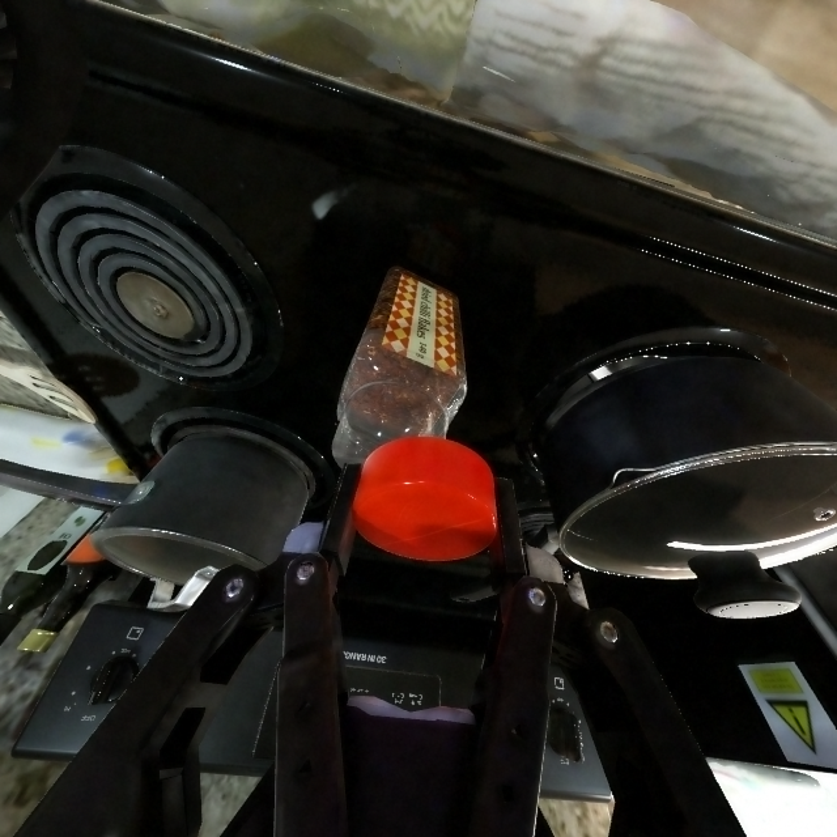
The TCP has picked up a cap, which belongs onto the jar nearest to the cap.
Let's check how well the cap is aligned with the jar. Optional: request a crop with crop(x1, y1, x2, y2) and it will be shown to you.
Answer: crop(280, 330, 600, 650)
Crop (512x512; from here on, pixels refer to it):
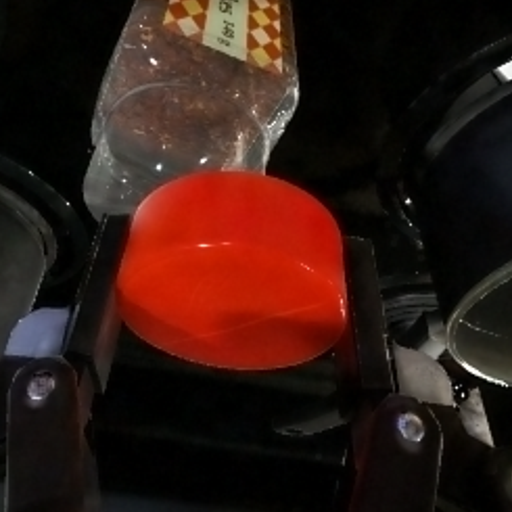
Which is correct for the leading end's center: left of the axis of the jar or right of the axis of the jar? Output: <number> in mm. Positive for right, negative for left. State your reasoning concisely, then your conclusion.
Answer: Leading end at [234, 243], jar at [174, 206]
Gap along the axis ≈ 7.1 mm
Pushed straight on, it lands at [236, 221]
Its miss has a component of 63.2 px right
Scale that way ≈ 3.61 px/mm
Offset = 63.2 / 3.61 = 17.5 mm
So: 17.5
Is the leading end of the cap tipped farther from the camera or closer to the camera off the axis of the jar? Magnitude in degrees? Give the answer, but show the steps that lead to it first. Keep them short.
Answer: If it were straight, the cap would be seen about 57° from end-on
It's seen about 53° from end-on
Its tail end leans 57 - 53 = 4° closer to the camera, so its leading end points farther from the camera
So: 4 deg farther
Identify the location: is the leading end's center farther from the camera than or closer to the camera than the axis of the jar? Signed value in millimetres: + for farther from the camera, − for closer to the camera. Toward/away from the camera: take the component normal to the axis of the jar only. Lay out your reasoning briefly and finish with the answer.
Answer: Leading end at [234, 243], jar at [174, 206]
Gap along the axis ≈ 7.1 mm
Pushed straight on, it lands at [236, 221]
Its miss has a component of 7.7 px farther from the camera
Scale that way ≈ 2.16 px/mm
Offset = 7.7 / 2.16 = 3.6 mm
So: 3.6
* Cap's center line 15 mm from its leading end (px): [230, 292]
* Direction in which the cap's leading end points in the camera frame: [0.10, -0.65, 0.75]
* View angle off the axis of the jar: 53 deg
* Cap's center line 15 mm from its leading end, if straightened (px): [231, 295]
